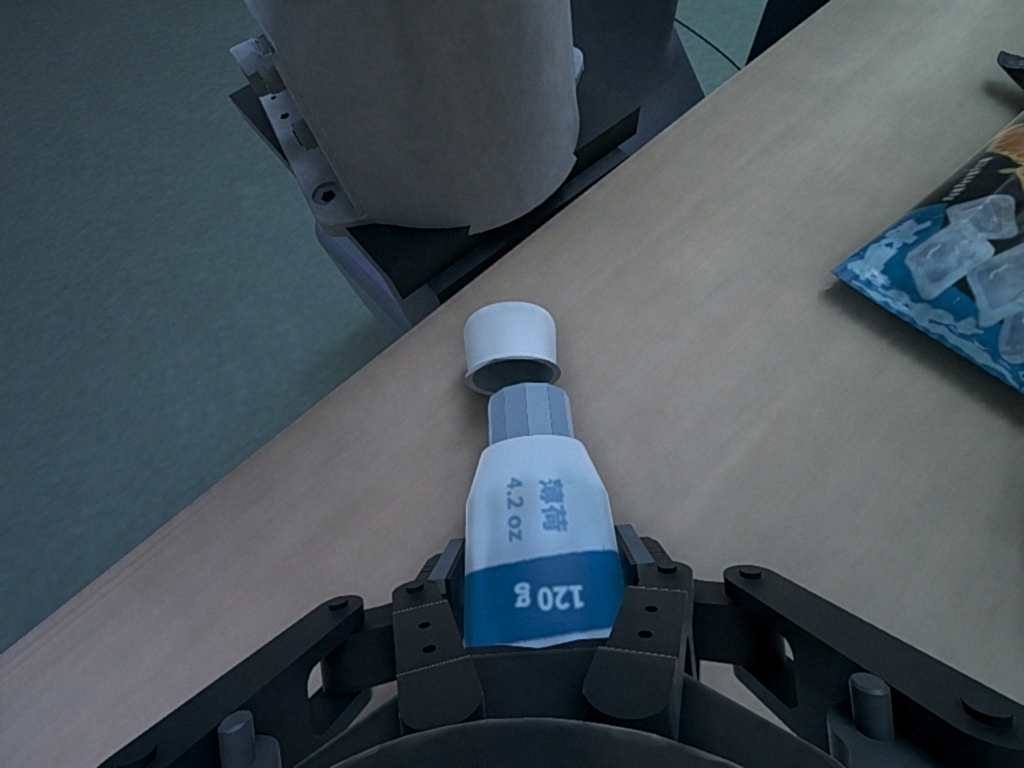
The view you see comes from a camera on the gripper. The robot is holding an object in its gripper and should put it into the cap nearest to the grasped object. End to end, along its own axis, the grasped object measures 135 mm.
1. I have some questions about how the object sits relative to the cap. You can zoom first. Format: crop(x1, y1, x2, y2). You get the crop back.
crop(300, 258, 810, 768)
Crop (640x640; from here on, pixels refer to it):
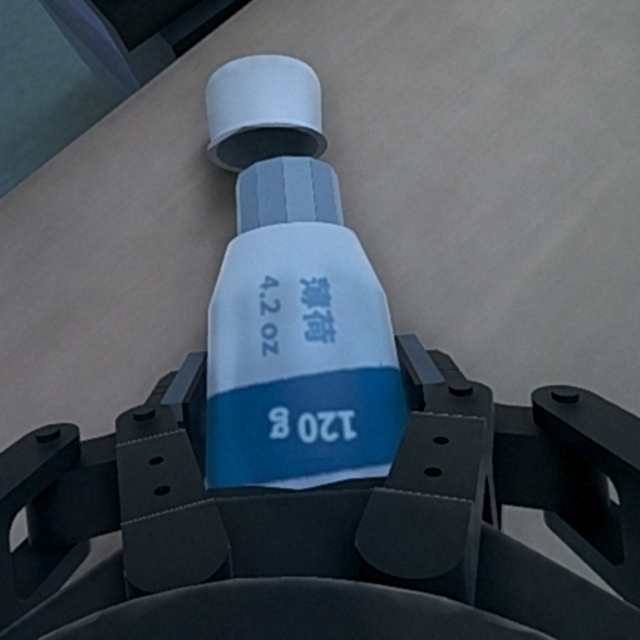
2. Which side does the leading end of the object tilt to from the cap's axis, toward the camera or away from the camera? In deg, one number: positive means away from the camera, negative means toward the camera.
6
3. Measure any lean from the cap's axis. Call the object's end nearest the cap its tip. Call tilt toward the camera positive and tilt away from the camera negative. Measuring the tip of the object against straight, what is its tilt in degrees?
-6°
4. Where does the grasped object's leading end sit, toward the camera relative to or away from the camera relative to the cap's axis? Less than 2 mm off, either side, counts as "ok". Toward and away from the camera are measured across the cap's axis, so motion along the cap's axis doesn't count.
ok
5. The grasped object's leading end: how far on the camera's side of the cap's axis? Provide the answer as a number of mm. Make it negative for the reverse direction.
1
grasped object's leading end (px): (286, 180)
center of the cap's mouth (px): (267, 150)
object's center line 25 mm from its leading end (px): (292, 254)
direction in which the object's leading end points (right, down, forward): [-0.06, -0.86, 0.50]
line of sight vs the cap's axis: 65 deg
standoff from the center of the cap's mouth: 12 mm
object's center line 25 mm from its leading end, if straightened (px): (293, 257)
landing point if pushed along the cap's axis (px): (283, 148)
